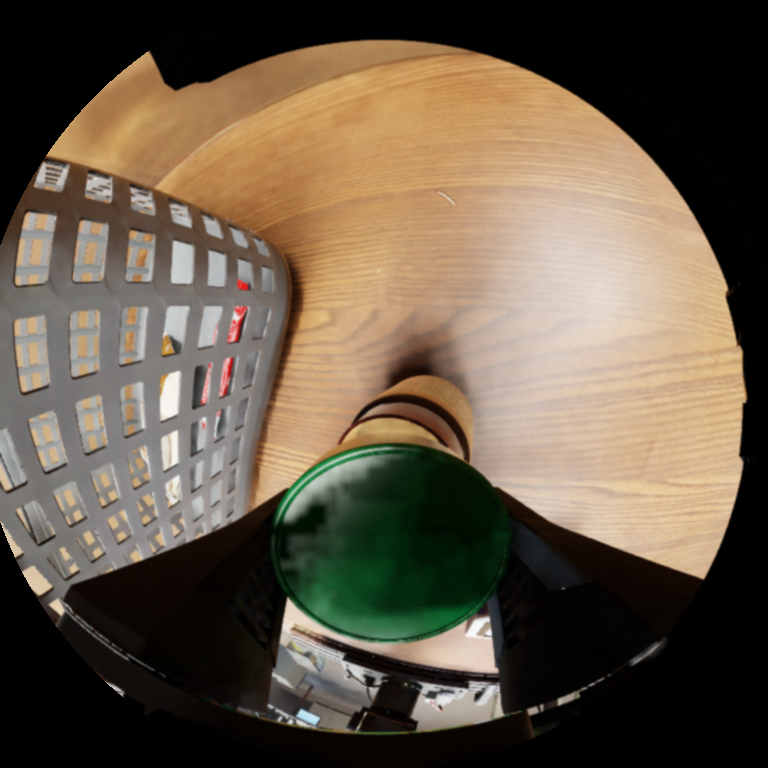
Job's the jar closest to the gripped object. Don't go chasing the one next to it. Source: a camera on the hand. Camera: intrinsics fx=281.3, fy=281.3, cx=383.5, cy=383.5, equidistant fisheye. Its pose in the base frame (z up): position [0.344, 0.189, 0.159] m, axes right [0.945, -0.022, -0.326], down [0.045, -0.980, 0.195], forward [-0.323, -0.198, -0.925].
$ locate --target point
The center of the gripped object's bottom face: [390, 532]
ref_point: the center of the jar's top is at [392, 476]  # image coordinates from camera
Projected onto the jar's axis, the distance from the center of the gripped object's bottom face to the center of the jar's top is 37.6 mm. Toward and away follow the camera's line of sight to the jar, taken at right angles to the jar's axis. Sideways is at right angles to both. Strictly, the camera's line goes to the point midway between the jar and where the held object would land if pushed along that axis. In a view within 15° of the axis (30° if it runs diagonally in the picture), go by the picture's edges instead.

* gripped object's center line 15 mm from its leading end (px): [391, 555]
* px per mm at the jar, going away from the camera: 1.8
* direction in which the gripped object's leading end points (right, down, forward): [-0.01, 0.07, 1.00]
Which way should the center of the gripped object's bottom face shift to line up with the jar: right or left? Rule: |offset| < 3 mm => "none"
left
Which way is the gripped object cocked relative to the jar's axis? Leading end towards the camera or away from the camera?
away
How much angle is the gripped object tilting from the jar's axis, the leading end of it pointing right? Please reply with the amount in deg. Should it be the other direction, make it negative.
-11
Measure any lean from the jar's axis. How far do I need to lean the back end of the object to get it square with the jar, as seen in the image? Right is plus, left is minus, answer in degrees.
-11°
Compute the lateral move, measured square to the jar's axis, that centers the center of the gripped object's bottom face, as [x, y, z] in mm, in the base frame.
[-10.8, -0.9, 0.0]
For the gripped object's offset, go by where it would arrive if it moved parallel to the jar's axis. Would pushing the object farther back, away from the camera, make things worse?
No
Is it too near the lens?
Yes
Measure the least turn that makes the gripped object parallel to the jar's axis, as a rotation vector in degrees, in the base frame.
[16, -19, 0]
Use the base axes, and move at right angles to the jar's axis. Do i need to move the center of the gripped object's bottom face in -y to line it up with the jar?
yes
